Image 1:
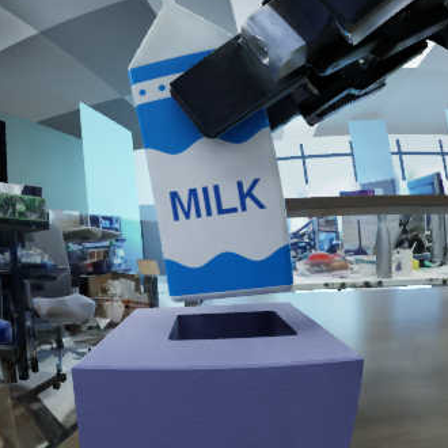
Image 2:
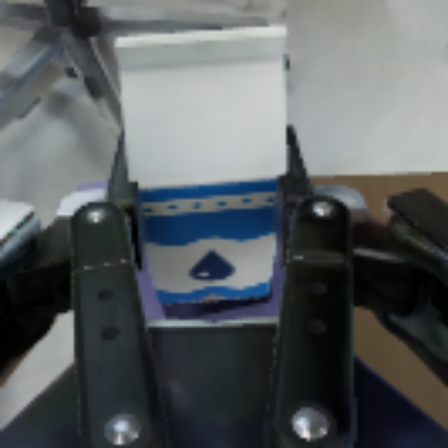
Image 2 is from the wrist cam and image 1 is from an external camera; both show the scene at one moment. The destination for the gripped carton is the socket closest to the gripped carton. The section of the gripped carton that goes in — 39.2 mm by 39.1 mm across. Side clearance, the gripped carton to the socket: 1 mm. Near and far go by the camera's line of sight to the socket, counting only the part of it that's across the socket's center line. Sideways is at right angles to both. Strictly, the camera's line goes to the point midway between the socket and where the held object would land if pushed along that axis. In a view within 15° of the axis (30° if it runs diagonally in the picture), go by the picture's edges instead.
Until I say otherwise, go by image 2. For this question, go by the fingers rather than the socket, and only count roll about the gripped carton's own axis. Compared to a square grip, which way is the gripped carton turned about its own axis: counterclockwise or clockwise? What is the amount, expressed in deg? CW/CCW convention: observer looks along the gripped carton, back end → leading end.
3° counterclockwise
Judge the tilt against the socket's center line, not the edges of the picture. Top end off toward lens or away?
away
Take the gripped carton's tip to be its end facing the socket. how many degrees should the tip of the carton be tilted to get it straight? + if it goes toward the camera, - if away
-3°
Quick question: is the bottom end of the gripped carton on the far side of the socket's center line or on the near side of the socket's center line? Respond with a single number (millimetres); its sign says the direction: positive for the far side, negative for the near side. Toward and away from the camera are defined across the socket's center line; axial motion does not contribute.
-2
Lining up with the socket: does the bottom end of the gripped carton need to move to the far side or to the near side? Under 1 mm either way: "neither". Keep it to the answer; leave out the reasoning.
Far side
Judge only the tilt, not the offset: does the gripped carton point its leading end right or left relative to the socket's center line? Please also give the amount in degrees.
4° right
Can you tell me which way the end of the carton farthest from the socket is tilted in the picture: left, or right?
Left
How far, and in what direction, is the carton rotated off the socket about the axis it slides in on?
8 degrees clockwise
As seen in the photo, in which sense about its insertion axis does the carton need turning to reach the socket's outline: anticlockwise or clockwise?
anticlockwise
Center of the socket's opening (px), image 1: [229, 323]
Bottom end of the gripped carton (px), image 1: [234, 289]
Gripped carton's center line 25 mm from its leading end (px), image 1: [224, 217]
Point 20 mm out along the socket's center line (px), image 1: [227, 267]
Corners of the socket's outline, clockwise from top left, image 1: [177, 314], [274, 310], [299, 335], [167, 340]
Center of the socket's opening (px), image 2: [208, 260]
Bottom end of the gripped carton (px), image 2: [210, 253]
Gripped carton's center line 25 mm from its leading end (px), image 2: [209, 219]
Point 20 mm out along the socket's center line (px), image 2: [211, 239]
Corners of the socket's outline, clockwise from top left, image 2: [146, 222], [248, 204], [274, 301], [165, 322]
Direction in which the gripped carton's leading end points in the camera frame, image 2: [0.04, 0.55, 0.84]
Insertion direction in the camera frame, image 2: [-0.03, 0.50, 0.87]
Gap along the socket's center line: 12 mm
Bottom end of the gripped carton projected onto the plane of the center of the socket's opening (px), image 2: [208, 265]
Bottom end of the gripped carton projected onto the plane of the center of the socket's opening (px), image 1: [235, 323]
